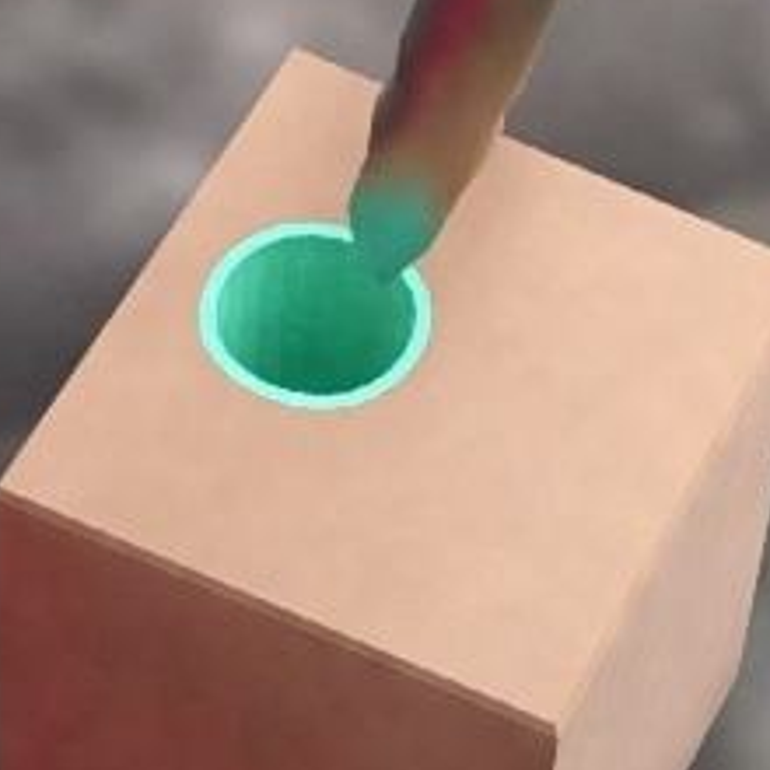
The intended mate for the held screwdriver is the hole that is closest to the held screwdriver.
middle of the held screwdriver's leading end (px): [375, 277]
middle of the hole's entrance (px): [315, 314]
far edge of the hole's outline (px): [322, 233]
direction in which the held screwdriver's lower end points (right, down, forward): [-0.38, 0.56, 0.74]
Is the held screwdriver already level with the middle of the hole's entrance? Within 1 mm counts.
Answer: yes
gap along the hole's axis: 0.6 mm
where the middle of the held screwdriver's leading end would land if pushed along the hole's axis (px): [374, 284]
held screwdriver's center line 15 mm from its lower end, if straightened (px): [390, 92]
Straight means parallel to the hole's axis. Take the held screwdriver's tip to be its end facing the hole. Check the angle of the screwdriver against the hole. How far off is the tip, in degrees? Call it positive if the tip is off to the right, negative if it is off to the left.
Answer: -10°
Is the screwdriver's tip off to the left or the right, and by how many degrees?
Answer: The left, 10°
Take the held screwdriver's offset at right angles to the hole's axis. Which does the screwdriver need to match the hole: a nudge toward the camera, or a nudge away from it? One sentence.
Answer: It needs a nudge toward the camera.
